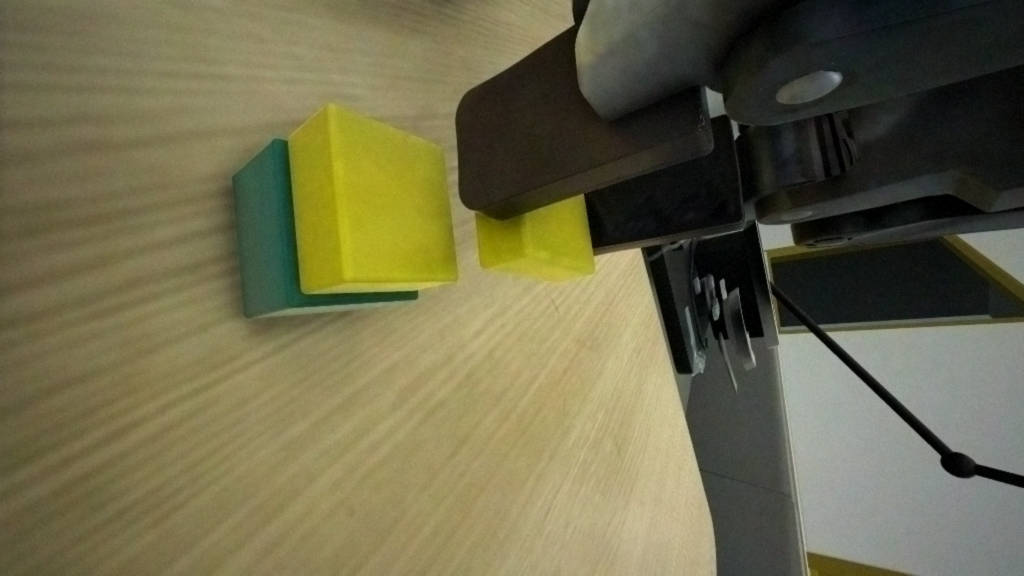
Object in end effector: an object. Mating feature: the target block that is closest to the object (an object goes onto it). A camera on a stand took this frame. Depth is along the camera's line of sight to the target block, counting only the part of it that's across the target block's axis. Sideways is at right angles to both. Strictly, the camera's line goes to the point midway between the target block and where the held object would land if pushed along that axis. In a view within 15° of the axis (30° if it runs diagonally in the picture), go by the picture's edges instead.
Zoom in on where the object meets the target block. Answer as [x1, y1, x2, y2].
[200, 0, 620, 420]
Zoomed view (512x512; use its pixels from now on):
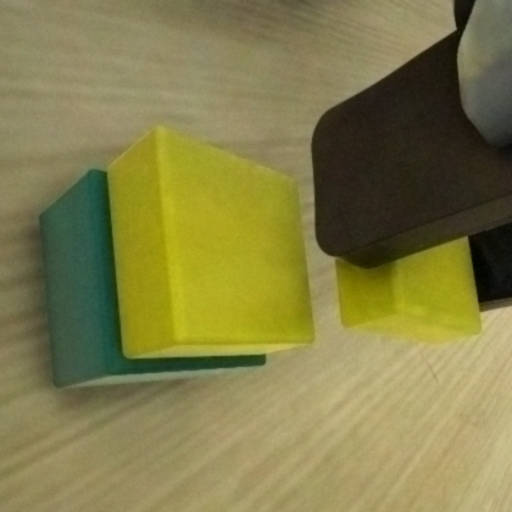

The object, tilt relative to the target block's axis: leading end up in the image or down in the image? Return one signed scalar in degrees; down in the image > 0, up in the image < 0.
2.7

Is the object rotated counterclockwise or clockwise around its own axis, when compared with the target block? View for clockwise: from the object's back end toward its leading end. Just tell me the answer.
clockwise

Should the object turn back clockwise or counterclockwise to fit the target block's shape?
counterclockwise

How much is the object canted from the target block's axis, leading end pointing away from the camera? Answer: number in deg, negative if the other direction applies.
-1.8

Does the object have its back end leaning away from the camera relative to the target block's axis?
yes

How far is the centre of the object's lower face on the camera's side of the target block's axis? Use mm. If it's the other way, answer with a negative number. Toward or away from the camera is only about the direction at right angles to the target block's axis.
-15.4

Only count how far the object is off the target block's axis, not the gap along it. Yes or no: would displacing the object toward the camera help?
Yes

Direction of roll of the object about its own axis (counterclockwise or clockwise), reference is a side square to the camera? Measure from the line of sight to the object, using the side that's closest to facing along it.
clockwise

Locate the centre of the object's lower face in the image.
(382, 250)

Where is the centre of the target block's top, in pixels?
(248, 247)

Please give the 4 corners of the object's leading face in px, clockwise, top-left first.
(319, 133), (412, 196), (433, 346), (338, 328)

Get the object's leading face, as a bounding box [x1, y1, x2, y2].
[319, 133, 433, 346]

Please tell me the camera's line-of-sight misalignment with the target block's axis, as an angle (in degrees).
42.7 deg

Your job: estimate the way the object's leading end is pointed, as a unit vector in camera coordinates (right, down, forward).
[-0.80, 0.20, 0.57]

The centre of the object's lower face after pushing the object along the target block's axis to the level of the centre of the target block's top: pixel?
(322, 271)
